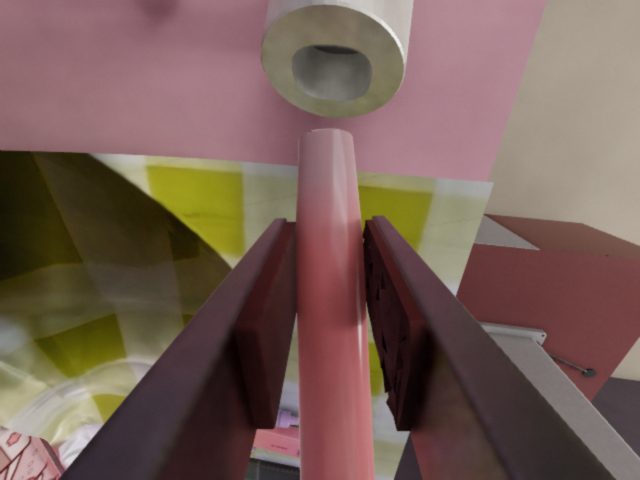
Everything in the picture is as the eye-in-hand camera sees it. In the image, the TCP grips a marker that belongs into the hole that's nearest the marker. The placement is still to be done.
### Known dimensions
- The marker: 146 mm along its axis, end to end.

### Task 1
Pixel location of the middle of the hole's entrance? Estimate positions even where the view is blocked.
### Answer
(331, 76)
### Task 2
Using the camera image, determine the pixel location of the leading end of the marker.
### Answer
(325, 137)
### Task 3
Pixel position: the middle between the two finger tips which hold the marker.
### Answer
(329, 254)
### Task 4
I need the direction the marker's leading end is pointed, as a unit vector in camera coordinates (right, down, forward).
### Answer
[-0.03, -0.99, 0.11]
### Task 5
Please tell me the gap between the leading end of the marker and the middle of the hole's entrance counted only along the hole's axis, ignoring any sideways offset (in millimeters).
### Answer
15.1 mm
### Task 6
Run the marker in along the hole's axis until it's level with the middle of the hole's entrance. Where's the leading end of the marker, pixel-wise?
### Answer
(332, 91)
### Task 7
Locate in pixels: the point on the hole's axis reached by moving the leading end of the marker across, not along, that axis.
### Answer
(324, 126)
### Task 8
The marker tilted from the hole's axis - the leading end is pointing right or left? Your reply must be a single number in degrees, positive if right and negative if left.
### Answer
-10
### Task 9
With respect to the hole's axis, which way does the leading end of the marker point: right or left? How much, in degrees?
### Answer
Left, 10°
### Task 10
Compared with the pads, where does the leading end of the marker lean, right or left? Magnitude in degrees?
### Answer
Left, 1°
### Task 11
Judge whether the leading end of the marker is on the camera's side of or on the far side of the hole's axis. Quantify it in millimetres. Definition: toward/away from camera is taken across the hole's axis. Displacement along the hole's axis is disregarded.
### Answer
Far side, 5.9 mm
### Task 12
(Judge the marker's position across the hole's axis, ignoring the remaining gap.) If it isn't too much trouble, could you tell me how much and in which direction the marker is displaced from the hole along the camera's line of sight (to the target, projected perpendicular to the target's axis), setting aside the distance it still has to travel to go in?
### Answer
5.9 mm away from the camera
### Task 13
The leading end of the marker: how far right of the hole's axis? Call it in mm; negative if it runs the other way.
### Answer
0.9
